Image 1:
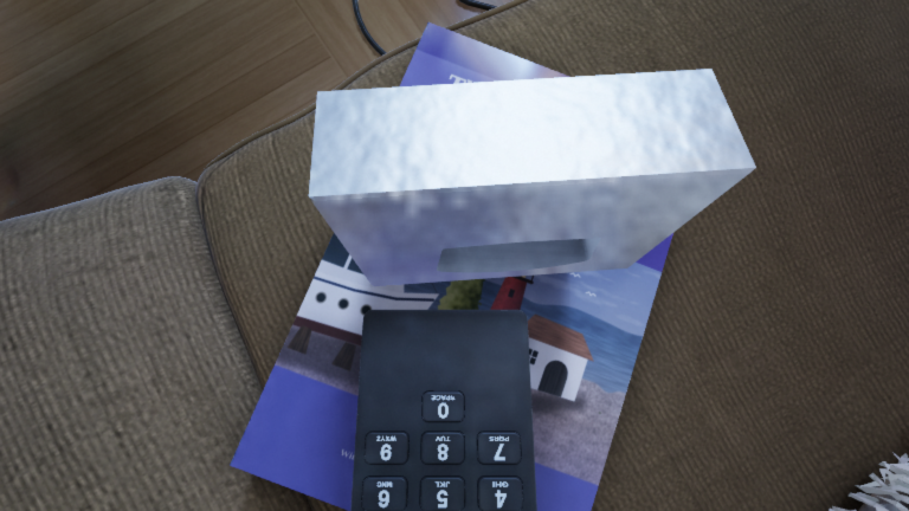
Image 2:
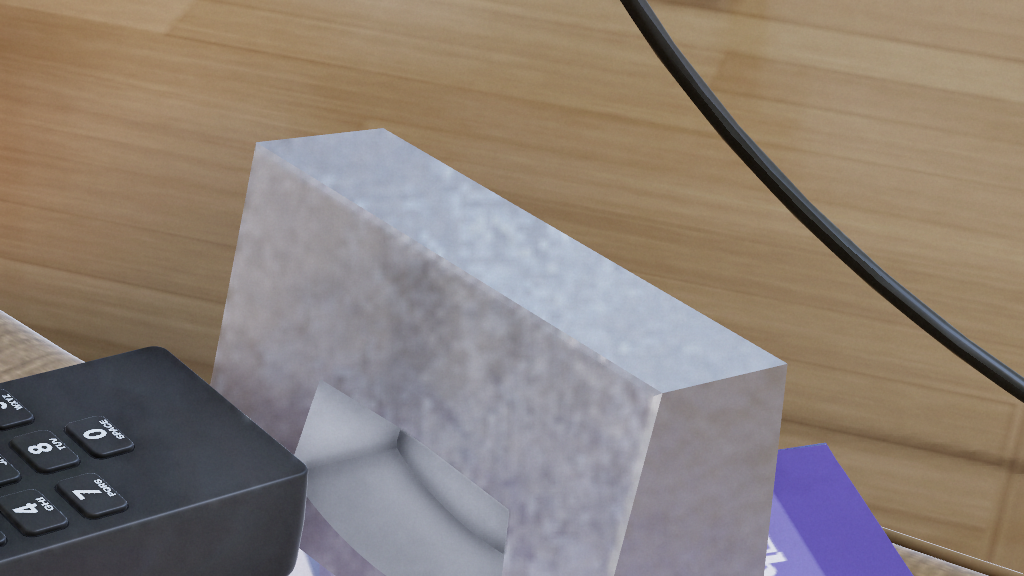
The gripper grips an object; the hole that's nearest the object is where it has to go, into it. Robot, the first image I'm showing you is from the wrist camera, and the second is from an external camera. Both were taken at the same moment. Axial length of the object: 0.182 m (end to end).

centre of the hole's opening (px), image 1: [516, 258]
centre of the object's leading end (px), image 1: [446, 311]
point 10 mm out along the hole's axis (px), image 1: [520, 289]
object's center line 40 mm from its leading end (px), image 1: [445, 464]
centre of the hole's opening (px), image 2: [397, 505]
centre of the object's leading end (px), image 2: [233, 463]
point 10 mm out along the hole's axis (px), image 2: [348, 518]
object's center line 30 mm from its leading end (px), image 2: [63, 509]
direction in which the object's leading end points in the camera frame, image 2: [0.77, -0.19, 0.61]
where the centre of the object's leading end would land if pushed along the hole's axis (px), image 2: [304, 447]
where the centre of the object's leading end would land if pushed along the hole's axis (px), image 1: [443, 264]
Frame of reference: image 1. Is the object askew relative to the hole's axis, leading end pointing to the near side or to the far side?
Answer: near side
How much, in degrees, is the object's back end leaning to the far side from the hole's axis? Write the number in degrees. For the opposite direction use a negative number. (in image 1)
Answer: 5
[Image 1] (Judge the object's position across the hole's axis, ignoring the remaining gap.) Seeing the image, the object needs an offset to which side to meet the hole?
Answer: The right
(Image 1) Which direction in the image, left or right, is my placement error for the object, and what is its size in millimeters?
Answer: Left, 22.4 mm
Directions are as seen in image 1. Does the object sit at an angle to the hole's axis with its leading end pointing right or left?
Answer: right
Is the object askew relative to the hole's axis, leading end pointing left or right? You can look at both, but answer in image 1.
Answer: right
